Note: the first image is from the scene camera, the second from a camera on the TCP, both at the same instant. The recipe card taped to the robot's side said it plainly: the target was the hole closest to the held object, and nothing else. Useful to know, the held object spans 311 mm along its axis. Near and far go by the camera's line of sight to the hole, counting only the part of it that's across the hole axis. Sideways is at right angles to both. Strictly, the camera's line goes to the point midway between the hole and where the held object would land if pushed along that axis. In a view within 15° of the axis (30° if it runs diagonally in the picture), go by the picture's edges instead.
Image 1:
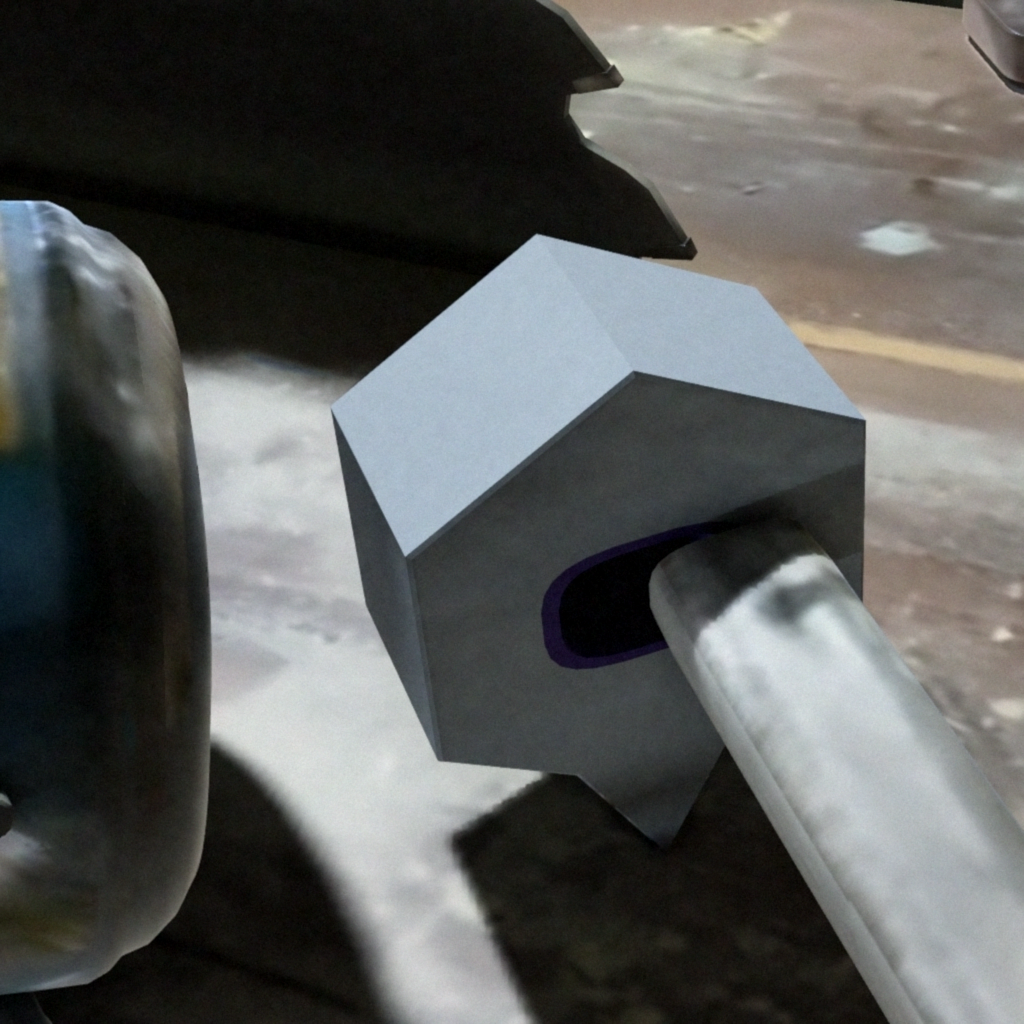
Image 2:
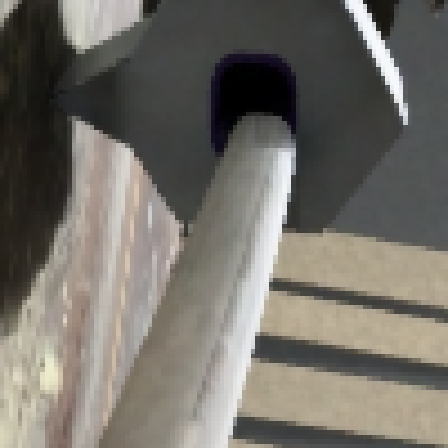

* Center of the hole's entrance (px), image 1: x=649, y=596
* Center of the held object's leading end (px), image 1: x=726, y=567
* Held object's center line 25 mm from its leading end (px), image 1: x=801, y=682
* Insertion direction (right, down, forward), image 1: [-0.33, -0.58, 0.75]
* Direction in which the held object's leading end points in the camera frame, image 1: [-0.35, -0.62, 0.70]
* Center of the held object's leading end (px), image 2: x=262, y=156
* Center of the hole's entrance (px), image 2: x=252, y=113
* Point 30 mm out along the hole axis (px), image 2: x=242, y=162
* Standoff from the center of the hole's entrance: 2.3 mm
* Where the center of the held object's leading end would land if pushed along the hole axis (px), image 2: x=263, y=152
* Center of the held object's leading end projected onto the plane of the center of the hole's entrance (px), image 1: x=719, y=558
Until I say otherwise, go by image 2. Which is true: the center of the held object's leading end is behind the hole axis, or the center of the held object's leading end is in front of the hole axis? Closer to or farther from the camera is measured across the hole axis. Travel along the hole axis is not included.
Behind
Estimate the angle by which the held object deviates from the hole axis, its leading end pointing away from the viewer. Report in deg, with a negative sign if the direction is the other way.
-1.4
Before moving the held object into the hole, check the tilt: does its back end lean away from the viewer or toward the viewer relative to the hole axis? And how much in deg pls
1.4° away
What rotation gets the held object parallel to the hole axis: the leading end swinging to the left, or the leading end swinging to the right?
Left
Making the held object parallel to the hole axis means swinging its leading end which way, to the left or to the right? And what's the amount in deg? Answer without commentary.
3.6° left
